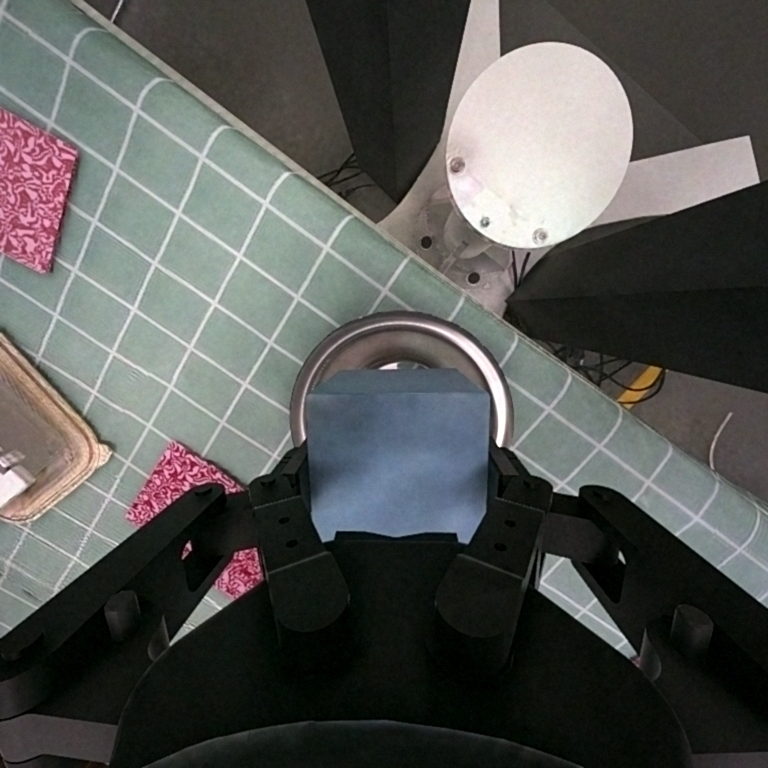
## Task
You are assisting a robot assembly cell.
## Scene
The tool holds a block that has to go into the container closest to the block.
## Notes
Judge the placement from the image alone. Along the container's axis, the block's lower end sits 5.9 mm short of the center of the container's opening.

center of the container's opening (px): [399, 425]
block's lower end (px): [398, 428]
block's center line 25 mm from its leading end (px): [398, 444]
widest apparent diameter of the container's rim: 217 px
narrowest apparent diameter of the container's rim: 206 px
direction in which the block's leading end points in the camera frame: [0.05, -0.18, 0.98]
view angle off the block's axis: 18°
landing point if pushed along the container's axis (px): [398, 425]

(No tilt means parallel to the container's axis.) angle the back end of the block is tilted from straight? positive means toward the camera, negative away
+3°

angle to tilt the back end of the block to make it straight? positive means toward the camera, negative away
-3°
